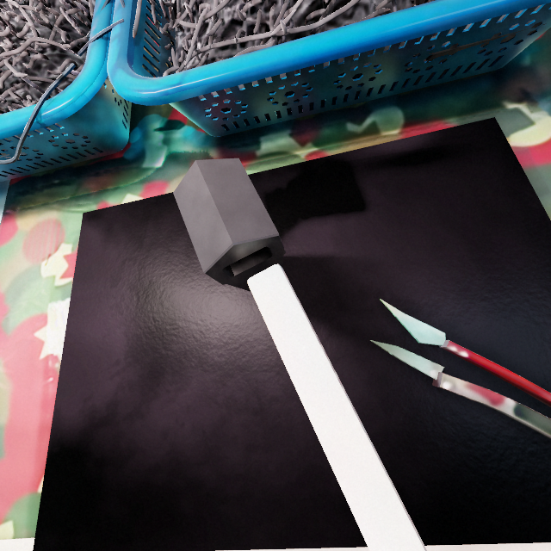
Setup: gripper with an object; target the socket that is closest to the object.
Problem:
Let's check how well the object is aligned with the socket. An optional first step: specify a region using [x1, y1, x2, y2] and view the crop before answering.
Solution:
[190, 190, 410, 410]
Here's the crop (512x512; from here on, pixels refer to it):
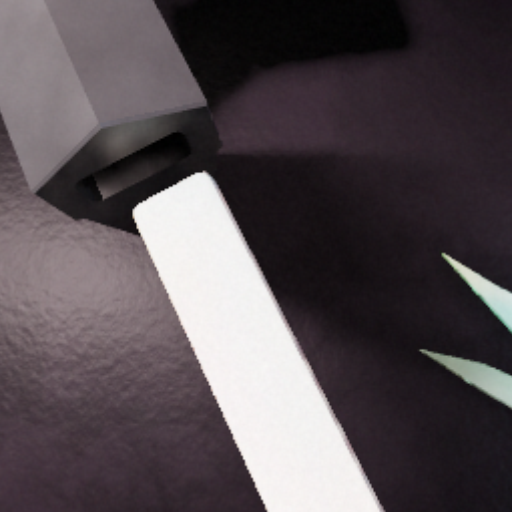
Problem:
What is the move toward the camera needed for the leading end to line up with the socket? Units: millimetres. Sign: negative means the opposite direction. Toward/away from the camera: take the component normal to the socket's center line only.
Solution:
-1
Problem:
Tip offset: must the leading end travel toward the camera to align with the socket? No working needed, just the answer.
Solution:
no
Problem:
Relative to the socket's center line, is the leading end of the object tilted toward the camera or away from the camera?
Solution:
toward
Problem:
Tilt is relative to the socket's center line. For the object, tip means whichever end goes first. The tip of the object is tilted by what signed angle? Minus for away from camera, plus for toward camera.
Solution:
+3°
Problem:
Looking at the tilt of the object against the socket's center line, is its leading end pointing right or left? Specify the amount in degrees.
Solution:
1° left
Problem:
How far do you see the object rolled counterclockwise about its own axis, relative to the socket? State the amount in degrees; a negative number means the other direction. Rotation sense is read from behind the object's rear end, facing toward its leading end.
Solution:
3
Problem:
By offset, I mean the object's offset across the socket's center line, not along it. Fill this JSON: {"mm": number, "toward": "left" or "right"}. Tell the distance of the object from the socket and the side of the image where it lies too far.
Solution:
{"mm": 3, "toward": "right"}
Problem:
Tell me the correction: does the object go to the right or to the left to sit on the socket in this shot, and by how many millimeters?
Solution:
To the left, 3 millimeters
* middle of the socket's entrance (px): (135, 168)
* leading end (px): (170, 190)
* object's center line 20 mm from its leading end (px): (236, 326)
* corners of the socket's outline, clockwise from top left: (70, 184), (181, 128), (194, 153), (95, 204)
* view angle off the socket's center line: 66°
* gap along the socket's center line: 6 mm
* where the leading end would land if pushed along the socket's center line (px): (154, 156)
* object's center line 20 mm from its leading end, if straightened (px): (234, 326)
